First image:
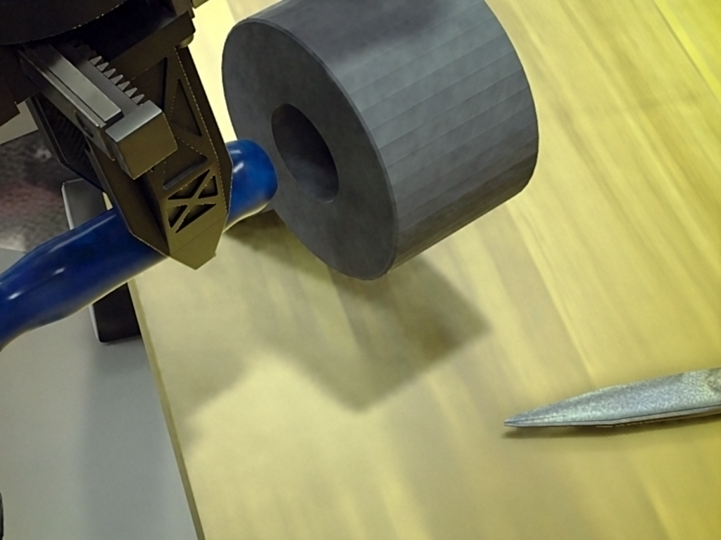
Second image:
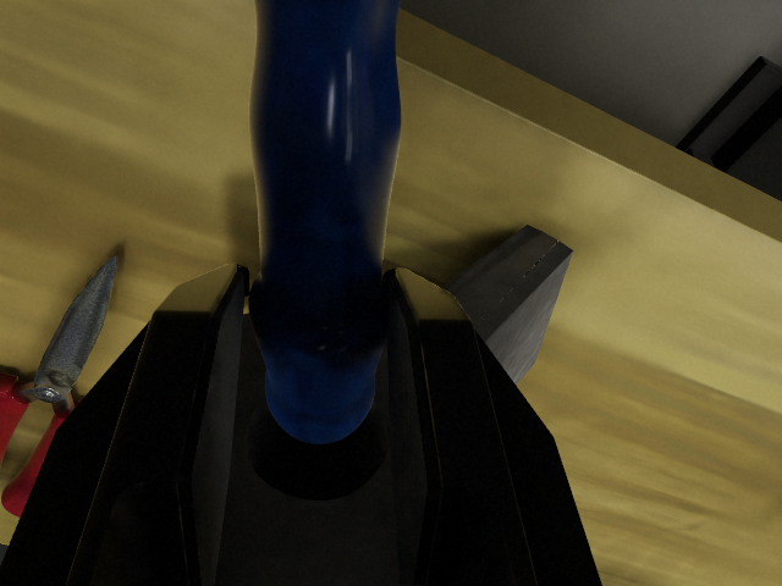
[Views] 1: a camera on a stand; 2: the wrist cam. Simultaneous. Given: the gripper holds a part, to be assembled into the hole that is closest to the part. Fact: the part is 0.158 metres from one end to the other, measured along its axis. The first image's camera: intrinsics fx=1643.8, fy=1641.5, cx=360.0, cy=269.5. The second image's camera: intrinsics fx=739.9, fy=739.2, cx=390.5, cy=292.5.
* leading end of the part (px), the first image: (262,165)
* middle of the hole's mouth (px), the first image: (304,153)
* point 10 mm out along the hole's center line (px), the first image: (272,171)
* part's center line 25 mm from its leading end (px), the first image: (178,212)
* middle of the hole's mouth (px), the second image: (317,435)
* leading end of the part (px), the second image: (319,411)
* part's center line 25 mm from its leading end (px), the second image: (322,314)
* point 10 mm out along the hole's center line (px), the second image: (318,404)
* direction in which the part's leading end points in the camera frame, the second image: [-0.08, 0.71, 0.70]
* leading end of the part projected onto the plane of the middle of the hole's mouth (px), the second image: (319,450)
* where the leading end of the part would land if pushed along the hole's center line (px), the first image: (302,142)

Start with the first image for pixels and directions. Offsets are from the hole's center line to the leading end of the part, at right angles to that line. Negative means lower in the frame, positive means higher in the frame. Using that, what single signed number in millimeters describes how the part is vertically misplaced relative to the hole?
+2.5 mm

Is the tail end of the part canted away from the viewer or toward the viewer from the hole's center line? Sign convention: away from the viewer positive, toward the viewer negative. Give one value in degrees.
0

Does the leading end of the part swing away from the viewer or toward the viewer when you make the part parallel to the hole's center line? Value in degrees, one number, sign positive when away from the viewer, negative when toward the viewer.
0

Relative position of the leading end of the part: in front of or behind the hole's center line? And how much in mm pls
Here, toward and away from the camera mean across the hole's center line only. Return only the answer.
in front, 2.2 mm

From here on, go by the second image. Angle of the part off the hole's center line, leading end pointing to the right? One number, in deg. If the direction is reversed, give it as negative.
0
